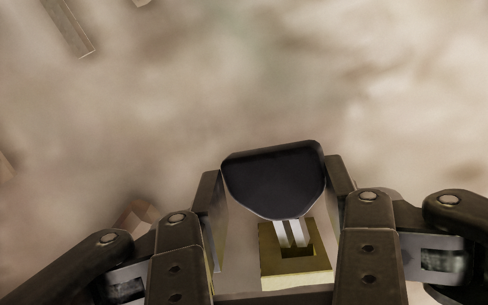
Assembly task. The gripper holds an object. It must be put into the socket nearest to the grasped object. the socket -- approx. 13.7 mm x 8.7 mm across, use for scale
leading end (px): (295, 243)
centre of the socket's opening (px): (297, 250)
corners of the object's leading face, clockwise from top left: (285, 239), (310, 238), (306, 246), (281, 248)
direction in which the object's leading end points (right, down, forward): [0.30, 0.91, 0.29]
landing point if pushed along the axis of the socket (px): (296, 248)
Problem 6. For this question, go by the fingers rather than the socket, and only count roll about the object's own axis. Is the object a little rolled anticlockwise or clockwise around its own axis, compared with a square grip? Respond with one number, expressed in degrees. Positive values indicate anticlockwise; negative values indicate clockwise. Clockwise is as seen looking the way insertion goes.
-19.4
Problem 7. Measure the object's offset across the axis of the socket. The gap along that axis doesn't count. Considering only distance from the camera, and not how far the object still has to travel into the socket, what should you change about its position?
Move it closer to the camera
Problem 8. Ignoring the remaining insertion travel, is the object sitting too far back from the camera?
Yes.
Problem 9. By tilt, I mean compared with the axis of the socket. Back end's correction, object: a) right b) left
a
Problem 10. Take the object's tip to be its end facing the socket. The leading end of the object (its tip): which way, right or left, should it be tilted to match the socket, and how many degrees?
Left, 10.7°
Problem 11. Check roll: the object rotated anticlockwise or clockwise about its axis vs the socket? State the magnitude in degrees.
clockwise, 22.0 deg
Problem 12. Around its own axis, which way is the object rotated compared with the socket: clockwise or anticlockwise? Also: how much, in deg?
clockwise, 22.0 deg
